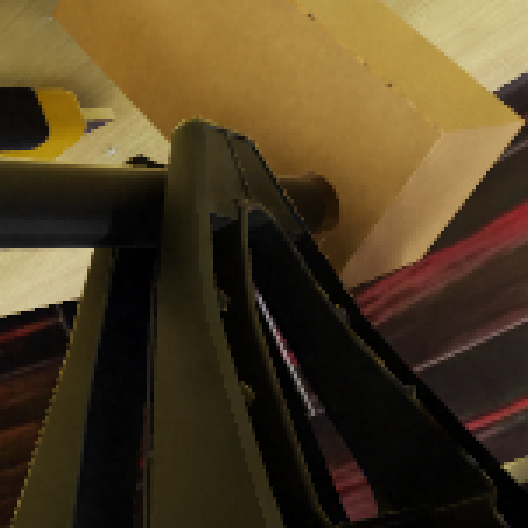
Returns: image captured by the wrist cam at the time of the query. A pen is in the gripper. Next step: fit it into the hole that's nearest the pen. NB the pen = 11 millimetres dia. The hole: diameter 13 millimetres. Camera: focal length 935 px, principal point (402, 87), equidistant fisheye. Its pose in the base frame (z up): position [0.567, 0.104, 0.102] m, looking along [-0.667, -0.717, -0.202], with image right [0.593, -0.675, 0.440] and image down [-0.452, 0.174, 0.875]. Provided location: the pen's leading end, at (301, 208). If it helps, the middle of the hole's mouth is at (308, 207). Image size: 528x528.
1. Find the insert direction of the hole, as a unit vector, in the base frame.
[-0.34, -0.94, 0.00]
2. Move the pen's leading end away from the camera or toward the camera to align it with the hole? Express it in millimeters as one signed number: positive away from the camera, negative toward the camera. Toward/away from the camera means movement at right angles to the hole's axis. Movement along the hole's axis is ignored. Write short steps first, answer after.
Leading end at (301, 208), hole at (308, 207)
Gap along the axis ≈ 3.6 mm
Pushed straight in, it lands at (312, 206)
Its miss has a component of 4.3 px toward the camera
Scale that way ≈ 4.79 px/mm
Offset = 4.3 / 4.79 = 0.9 mm
Answer: 0.9
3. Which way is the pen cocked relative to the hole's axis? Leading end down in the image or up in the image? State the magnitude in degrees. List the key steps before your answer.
Leading end at (301, 208)
50 mm back along its center line: (91, 206)
If it were straight, that would be at (99, 253)
The difference has a component of 48.4 px up in the image
At about 7.75 px/mm, that's 48.4 / 7.75 = 6.2 mm
Its back end leans asin(6.2 / 50) = 7° that way, so its leading end points down in the image
Answer: Down, 7°
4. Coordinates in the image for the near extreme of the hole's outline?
(339, 200)
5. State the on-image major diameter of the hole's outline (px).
72 px
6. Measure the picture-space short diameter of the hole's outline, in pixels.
60 px
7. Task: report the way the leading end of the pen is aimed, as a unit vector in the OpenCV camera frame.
[0.46, 0.11, 0.88]
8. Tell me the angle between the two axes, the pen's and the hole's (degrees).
7°
